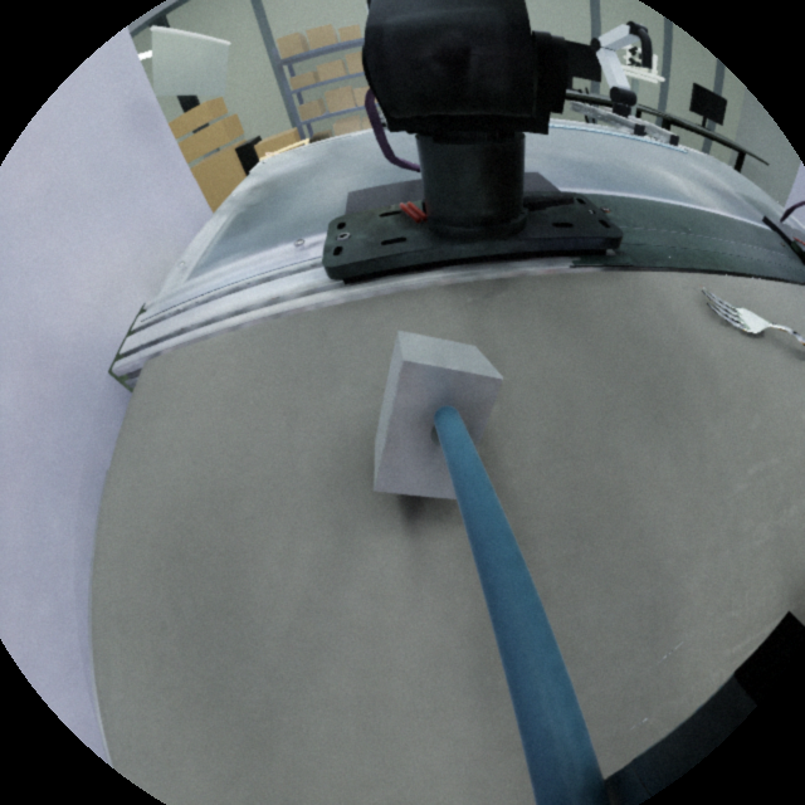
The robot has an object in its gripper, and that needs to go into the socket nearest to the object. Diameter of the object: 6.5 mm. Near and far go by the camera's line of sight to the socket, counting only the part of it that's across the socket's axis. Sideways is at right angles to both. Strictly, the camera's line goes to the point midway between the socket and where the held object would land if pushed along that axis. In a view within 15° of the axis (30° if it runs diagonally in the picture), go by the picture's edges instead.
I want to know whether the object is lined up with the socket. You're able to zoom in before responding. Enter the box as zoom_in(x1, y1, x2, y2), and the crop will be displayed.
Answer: zoom_in(380, 330, 530, 480)
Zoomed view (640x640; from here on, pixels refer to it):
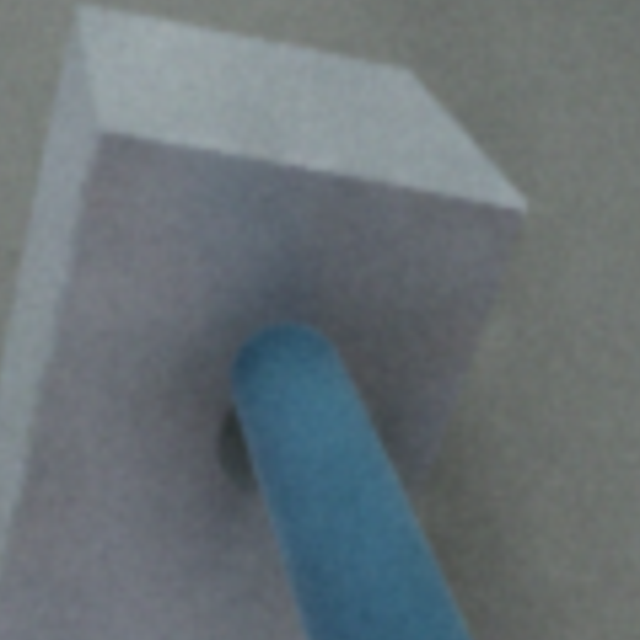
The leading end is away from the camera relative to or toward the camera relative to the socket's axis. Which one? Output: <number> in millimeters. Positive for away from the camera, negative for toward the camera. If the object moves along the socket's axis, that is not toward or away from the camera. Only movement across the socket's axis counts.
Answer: -5.5
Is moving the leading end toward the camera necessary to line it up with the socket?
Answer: No
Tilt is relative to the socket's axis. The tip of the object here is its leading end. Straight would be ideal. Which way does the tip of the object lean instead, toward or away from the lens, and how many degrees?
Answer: Away from the lens, 3.9°
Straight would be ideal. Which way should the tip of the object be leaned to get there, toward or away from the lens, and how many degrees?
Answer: Toward the lens, 3.9°
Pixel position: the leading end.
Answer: (281, 366)
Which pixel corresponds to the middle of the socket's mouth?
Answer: (290, 441)
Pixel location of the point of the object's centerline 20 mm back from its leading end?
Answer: (353, 551)
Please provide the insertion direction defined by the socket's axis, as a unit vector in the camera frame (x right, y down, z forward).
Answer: [-0.06, -0.45, 0.89]
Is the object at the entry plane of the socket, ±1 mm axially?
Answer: Yes
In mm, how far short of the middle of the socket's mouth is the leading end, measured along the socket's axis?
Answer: 0.4 mm
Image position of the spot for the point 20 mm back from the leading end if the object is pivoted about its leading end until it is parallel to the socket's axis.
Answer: (356, 574)
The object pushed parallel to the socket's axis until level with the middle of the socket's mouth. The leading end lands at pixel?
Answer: (280, 363)
